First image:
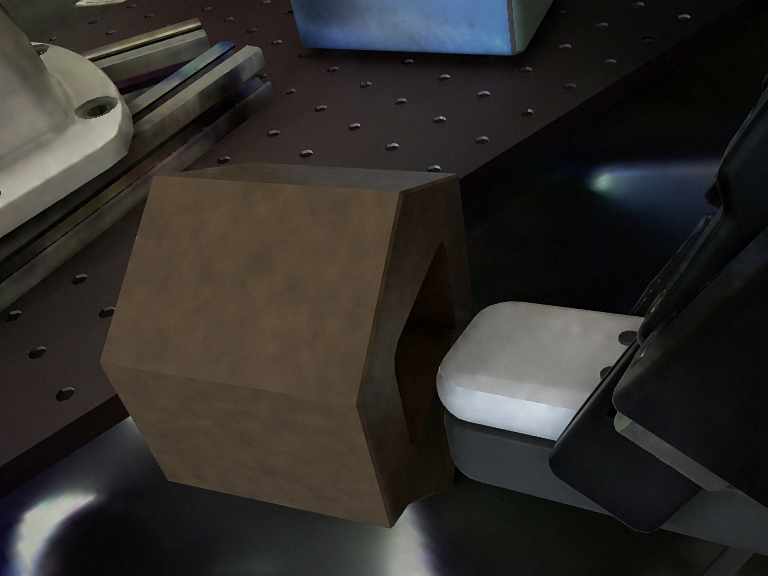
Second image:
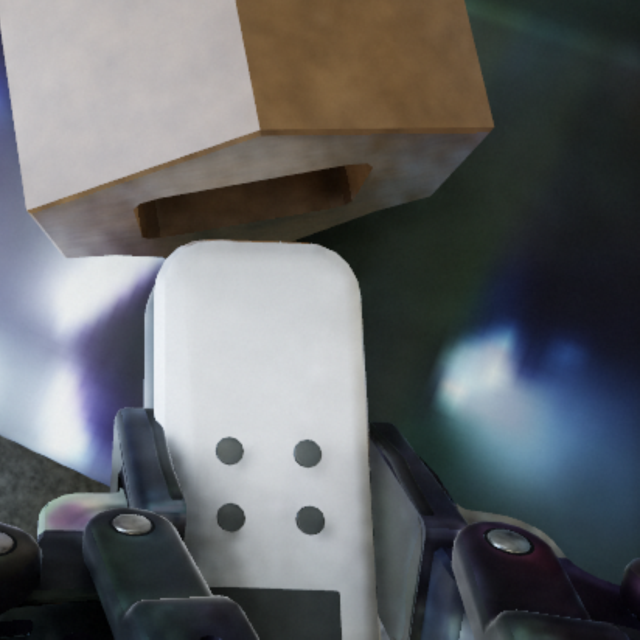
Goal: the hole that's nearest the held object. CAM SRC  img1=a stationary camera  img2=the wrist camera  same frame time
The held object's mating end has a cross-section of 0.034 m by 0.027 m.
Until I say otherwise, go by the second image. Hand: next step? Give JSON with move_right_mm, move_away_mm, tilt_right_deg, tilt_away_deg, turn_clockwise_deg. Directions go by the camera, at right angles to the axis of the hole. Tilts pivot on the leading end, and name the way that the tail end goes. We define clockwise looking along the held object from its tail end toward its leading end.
{"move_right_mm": 2.2, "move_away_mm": -10.2, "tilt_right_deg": 8, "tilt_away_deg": 8, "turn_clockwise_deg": -9}
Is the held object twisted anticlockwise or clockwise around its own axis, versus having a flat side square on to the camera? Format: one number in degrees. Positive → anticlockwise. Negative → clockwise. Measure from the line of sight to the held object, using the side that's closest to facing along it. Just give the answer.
-11
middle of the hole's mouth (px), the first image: (428, 341)
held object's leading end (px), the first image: (462, 381)
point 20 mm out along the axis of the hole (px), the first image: (519, 353)
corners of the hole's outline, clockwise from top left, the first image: (443, 232), (456, 329), (412, 453), (391, 356)
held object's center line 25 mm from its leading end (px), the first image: (571, 402)
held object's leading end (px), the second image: (245, 257)
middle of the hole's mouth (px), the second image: (248, 204)
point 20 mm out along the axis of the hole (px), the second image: (270, 320)
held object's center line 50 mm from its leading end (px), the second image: (253, 549)
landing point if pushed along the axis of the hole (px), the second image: (238, 218)
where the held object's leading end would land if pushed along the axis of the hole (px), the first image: (432, 377)
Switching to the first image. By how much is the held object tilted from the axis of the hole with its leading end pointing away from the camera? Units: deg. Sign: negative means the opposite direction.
11
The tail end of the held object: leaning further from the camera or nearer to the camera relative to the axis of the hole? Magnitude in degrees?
nearer, 11°
